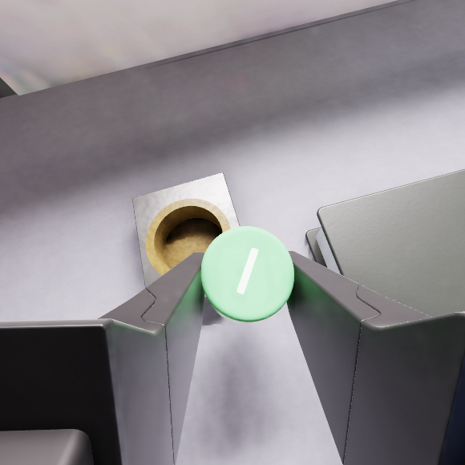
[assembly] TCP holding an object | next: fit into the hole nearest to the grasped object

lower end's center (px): [242, 283]
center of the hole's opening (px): [188, 237]
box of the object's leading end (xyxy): [205, 246, 279, 323]
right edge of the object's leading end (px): [279, 283]
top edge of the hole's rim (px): [190, 205]
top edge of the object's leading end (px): [241, 246]
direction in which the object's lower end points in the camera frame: [-0.02, 0.42, 0.91]
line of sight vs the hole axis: 21°
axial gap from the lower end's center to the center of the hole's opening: 15 mm
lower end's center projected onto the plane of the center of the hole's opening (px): [243, 288]
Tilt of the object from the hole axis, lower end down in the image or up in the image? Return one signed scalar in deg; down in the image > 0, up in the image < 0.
-1
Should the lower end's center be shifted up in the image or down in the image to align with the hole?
up
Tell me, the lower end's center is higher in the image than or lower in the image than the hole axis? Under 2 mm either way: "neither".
lower
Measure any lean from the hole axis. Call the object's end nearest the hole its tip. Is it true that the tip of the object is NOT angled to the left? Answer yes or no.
no
